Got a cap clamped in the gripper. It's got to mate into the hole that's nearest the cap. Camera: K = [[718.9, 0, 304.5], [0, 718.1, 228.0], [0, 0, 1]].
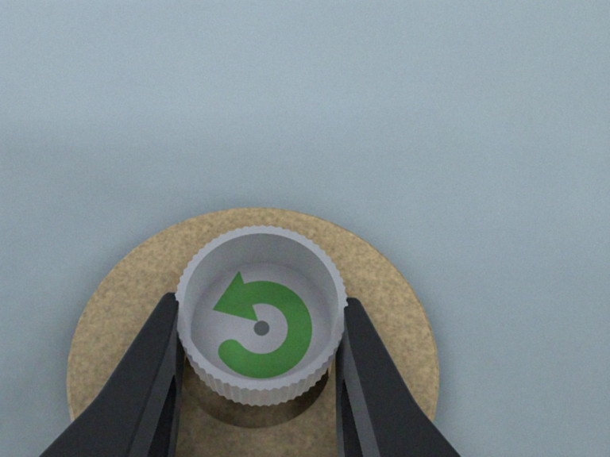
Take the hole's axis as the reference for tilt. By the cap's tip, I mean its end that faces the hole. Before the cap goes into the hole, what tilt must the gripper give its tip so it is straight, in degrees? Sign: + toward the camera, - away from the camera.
+10°

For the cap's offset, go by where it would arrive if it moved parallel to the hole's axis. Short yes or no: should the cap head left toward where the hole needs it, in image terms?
Yes

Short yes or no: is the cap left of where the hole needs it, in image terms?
No

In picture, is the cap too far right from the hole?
Yes

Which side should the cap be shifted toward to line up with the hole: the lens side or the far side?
the lens side

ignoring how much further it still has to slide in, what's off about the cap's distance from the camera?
it's too far
